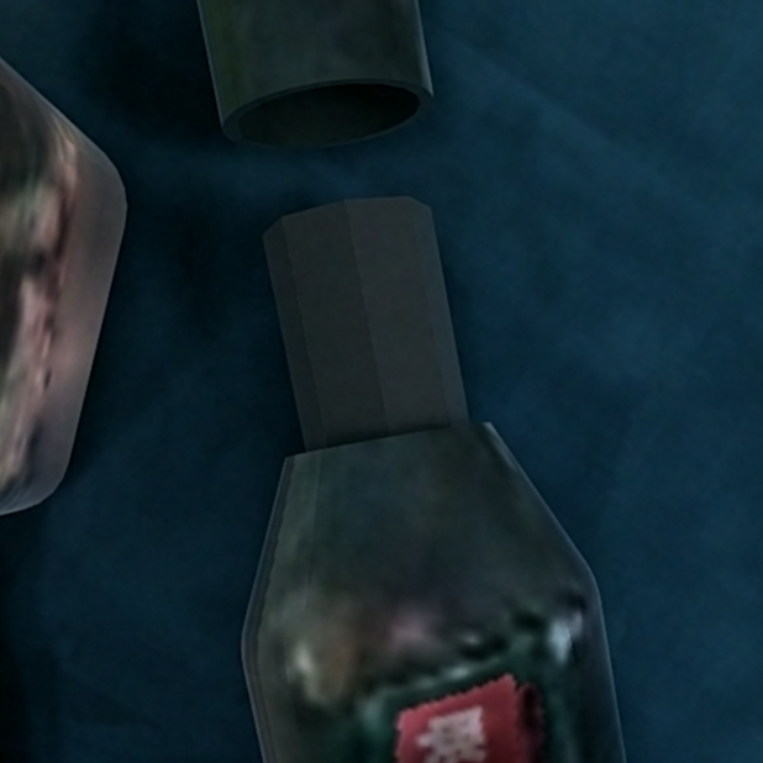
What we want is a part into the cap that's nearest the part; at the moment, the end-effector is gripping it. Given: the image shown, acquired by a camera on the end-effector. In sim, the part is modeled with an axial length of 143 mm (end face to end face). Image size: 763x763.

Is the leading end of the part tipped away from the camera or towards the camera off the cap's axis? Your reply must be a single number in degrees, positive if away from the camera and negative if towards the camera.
1
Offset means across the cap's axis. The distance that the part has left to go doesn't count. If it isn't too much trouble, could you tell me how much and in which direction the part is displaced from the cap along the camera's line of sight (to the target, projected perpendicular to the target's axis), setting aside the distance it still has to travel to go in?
2 mm away from the camera
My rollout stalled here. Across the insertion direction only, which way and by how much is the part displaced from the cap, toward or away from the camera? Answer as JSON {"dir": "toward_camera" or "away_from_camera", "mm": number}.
{"dir": "away_from_camera", "mm": 2}
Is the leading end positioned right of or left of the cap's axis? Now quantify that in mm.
0 mm
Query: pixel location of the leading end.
(346, 220)
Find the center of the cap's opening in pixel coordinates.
(329, 117)
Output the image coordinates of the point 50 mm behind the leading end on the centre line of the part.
(415, 591)
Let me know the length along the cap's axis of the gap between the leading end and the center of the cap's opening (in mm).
13 mm
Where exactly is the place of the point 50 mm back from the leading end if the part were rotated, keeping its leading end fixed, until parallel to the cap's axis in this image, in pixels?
(413, 591)
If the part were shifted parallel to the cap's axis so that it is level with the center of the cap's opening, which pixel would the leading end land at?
(329, 121)
